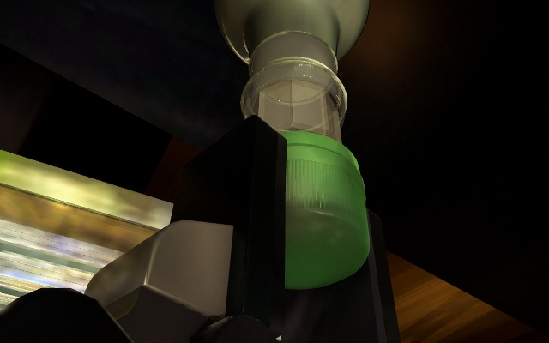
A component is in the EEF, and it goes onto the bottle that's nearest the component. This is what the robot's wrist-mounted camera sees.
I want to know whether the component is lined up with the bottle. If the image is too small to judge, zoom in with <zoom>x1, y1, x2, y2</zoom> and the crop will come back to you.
<zoom>170, 20, 440, 290</zoom>
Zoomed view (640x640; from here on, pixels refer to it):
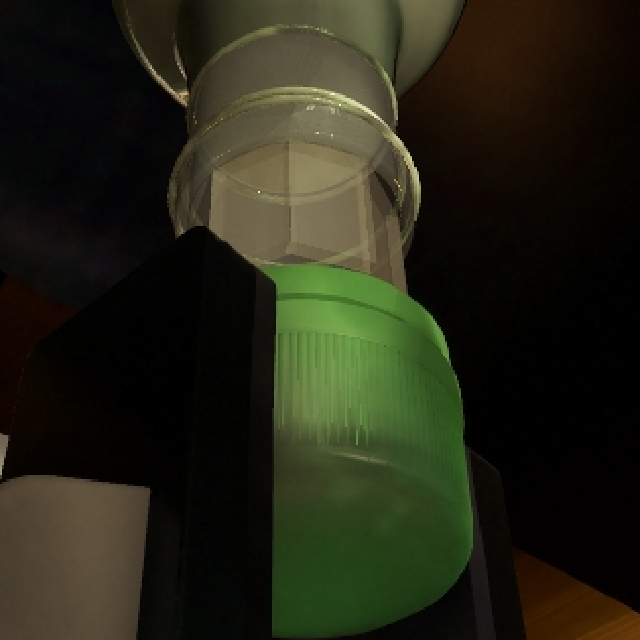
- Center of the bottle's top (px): (296, 327)
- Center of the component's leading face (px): (300, 372)
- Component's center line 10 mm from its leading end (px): (301, 467)
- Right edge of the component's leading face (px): (449, 369)
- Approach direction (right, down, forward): [0.01, -0.72, 0.69]
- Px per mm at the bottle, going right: 10.9
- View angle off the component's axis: 48 deg
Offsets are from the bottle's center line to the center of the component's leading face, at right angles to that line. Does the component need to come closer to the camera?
No.
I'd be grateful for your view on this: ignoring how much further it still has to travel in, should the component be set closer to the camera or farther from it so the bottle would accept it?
farther
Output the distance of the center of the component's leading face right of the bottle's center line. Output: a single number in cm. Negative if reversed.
0.0
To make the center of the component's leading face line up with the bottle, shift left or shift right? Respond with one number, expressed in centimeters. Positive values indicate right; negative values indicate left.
0.0
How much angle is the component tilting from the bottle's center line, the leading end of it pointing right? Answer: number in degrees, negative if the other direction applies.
0
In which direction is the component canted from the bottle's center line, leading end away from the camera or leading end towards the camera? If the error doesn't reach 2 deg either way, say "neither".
neither
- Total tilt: 1 deg
